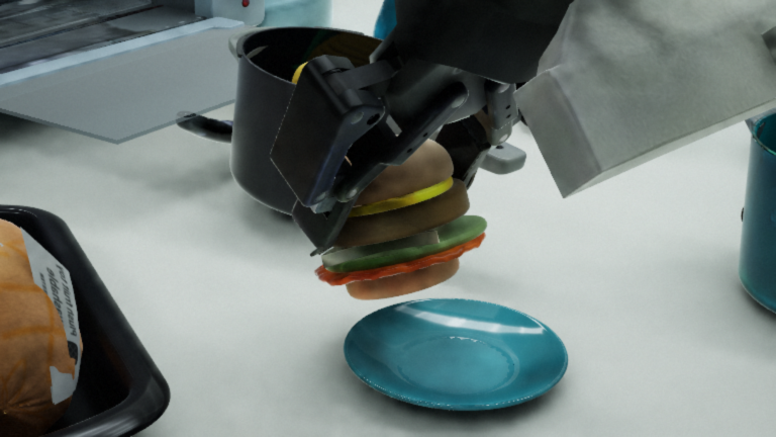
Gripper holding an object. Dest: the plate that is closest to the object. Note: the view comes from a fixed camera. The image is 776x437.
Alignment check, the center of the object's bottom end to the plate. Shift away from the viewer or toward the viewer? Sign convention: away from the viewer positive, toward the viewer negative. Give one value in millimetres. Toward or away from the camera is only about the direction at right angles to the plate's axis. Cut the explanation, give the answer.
-17

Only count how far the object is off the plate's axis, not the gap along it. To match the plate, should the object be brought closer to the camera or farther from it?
Closer

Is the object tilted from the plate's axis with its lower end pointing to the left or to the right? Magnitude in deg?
16° right

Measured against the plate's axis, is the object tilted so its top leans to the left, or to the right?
Left

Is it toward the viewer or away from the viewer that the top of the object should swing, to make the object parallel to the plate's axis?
Toward

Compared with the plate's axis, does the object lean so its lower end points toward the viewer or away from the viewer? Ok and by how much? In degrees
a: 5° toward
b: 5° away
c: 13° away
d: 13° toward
d
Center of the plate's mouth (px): [455, 347]
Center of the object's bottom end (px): [404, 284]
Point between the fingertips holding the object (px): [373, 214]
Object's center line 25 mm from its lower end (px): [391, 231]
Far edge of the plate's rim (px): [456, 299]
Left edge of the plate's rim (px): [349, 342]
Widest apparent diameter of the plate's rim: 212 px
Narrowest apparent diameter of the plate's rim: 102 px
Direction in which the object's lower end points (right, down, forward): [0.24, 0.96, 0.16]
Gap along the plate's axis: 22 mm
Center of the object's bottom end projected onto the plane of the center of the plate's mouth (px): [403, 326]
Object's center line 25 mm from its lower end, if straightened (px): [406, 233]
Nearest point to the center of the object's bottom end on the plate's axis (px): [458, 303]
